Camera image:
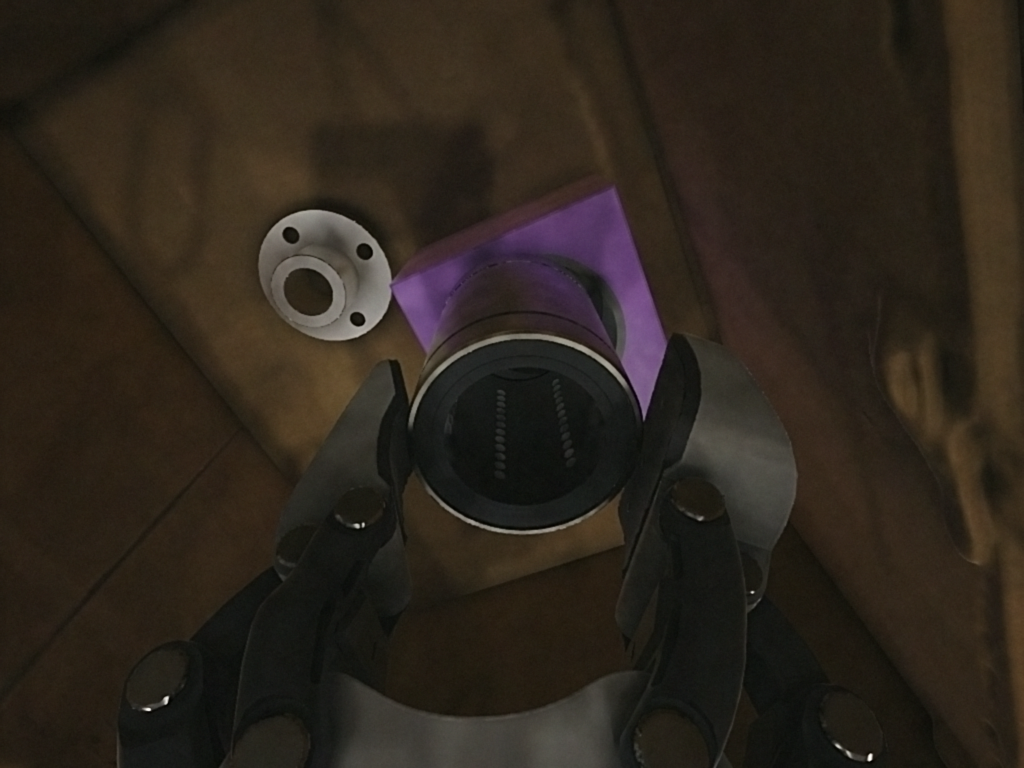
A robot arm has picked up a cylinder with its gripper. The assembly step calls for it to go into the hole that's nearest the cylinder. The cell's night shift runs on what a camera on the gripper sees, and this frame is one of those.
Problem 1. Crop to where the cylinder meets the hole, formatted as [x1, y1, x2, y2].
[350, 160, 740, 550]
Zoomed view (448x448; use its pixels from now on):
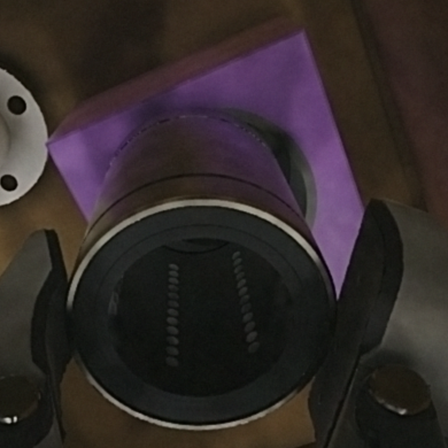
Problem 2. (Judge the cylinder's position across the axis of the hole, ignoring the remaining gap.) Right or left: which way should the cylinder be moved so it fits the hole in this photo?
right
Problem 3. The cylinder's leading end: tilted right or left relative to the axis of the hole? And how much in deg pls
1° left
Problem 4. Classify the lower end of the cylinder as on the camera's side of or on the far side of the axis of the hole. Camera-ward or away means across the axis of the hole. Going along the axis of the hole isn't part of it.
camera's side
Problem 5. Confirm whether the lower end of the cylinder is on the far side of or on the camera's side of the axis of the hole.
camera's side
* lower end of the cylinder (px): x=193, y=195
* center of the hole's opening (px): x=216, y=208
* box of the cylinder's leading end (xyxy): [104, 106, 281, 273]
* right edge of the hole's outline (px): x=307, y=202
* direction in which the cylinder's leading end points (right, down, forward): [-0.01, -0.44, 0.90]
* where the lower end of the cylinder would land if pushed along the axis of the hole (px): x=193, y=192
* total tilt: 1°
